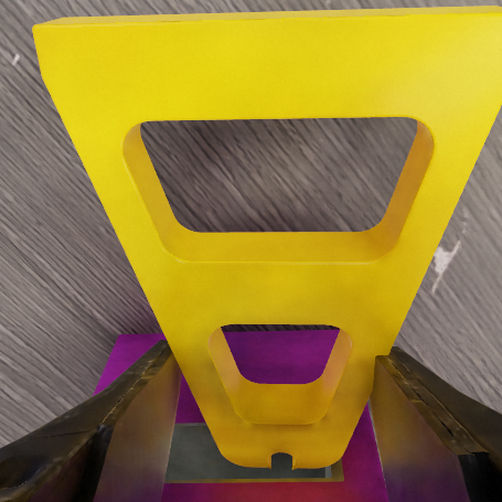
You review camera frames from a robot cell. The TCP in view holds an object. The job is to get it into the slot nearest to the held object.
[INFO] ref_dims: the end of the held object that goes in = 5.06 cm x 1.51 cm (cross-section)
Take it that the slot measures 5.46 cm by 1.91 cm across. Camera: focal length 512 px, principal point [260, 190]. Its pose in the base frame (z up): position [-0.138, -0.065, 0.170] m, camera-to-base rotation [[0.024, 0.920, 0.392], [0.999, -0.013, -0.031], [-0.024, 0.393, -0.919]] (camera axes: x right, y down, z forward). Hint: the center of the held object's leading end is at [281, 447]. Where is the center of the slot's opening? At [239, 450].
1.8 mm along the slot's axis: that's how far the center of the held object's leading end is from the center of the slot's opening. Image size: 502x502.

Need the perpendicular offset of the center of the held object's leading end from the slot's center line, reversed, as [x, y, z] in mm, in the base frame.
[0.3, -13.1, -0.6]
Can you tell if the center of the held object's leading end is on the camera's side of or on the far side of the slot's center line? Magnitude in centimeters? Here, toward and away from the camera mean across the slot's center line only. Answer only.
Camera's side, 0.16 cm
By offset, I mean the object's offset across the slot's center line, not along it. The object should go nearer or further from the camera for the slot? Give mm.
Further, 1.6 mm.
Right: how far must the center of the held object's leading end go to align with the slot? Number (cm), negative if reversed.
-1.30
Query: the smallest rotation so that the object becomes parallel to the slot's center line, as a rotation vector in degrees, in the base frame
[0, -1, 1]
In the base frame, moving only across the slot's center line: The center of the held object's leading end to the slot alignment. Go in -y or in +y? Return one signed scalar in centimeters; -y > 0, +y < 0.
1.31
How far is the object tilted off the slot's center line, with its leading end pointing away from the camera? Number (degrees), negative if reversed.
1.3
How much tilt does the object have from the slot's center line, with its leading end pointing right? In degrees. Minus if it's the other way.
-0.9
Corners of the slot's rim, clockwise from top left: [157, 426], [325, 423], [332, 477], [144, 479]
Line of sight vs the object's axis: 39.1 degrees
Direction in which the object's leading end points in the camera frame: [0.03, 0.91, 0.41]
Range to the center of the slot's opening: 17.6 cm
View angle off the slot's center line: 40.3 degrees
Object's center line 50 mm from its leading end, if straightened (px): [276, 311]
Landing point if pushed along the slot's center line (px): [282, 451]
